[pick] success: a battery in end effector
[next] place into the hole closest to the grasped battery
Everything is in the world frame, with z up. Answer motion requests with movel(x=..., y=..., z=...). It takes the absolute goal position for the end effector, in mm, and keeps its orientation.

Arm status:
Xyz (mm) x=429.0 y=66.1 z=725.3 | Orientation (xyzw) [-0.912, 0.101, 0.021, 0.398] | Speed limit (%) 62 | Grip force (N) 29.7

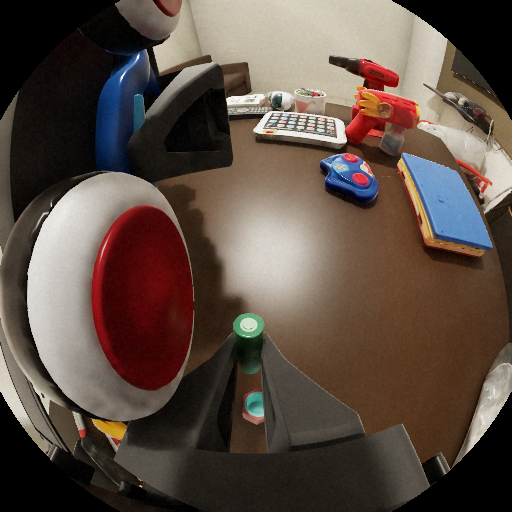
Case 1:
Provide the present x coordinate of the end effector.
429.0 mm
